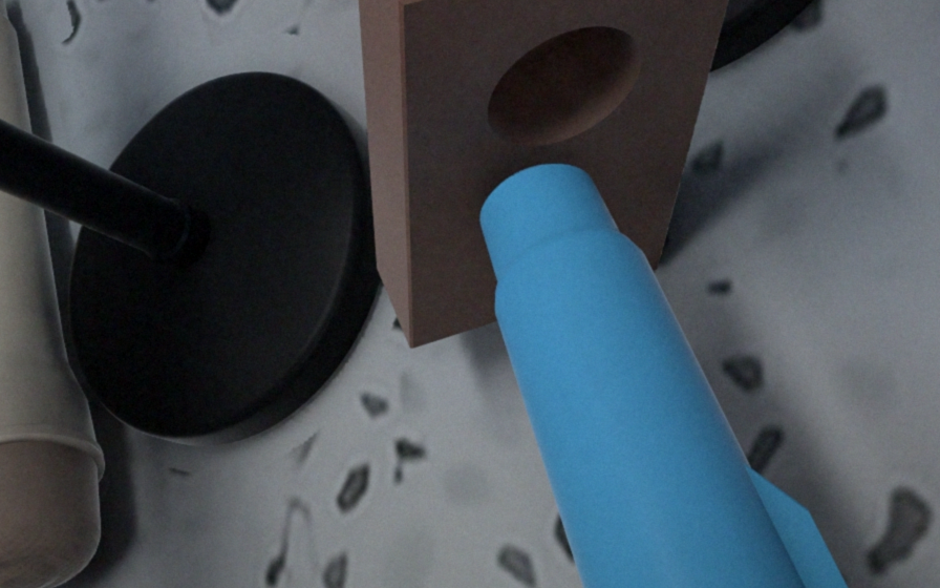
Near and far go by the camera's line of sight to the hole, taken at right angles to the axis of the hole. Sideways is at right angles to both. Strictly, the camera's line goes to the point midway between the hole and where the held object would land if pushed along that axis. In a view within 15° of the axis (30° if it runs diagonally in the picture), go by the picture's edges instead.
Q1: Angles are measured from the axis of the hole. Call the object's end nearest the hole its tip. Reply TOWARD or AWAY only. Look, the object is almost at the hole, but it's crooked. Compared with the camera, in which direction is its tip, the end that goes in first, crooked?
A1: AWAY
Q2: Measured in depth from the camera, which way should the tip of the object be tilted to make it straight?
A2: Toward the camera
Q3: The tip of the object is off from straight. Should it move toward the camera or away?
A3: toward
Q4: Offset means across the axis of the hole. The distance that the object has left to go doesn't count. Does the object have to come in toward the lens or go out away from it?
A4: in
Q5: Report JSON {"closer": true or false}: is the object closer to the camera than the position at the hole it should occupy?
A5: {"closer": false}
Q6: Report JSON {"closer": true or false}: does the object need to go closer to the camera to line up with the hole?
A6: {"closer": true}
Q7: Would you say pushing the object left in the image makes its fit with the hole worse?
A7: Yes
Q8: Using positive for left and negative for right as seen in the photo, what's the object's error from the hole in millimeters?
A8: +15 mm
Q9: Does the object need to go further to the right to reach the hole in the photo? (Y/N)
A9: Y
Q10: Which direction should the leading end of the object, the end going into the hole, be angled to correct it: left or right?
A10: left
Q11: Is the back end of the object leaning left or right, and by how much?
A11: Left, 4°
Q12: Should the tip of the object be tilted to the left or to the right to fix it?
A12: The tip should be tilted to the left.
